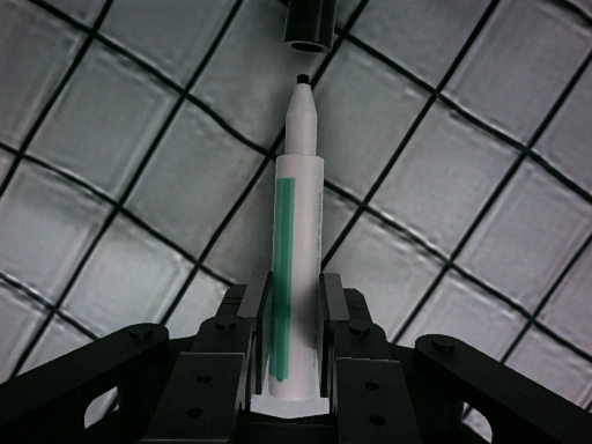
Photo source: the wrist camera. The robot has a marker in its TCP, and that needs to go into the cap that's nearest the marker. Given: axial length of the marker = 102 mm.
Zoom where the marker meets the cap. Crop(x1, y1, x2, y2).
crop(230, 10, 380, 160)
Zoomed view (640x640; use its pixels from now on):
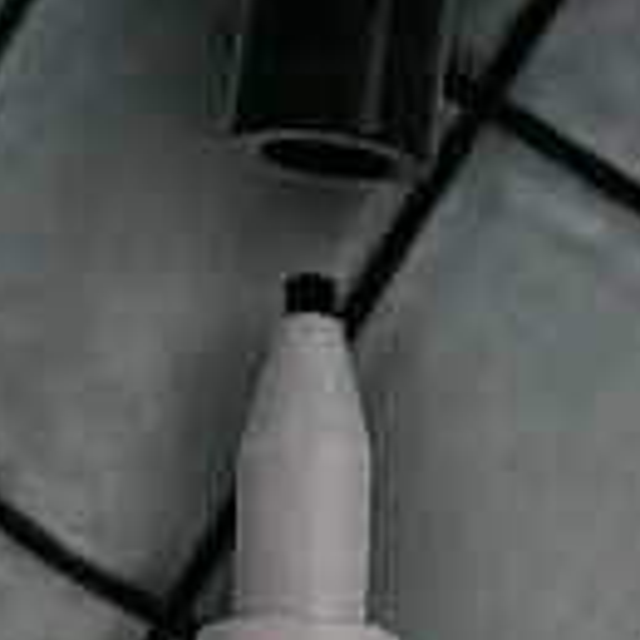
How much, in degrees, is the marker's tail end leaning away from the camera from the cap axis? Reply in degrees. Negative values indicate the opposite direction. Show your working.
If it were straight, the marker would be seen about 80° from end-on
It's seen about 70° from end-on
Its tail end leans 80 - 70 = 10° closer to the camera, so its leading end points farther from the camera
Answer: -10
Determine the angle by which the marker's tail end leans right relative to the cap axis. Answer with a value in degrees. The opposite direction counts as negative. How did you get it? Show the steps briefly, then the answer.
Leading end at (311, 283)
20 mm back along its center line: (301, 542)
If it were straight, that would be at (278, 547)
The difference has a component of 22.3 px right
At about 13.01 px/mm, that's 22.3 / 13.01 = 1.7 mm
Its tail end leans asin(1.7 / 20) = 5° that way, so its leading end points left
Answer: 5
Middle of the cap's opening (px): (328, 159)
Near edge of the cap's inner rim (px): (330, 142)
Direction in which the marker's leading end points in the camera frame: [0.04, -1.00, 0.06]
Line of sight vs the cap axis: 77 degrees
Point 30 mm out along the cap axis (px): (278, 563)
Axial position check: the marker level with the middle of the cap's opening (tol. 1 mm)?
No
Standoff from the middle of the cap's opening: 8.7 mm
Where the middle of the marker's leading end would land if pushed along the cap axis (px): (325, 165)
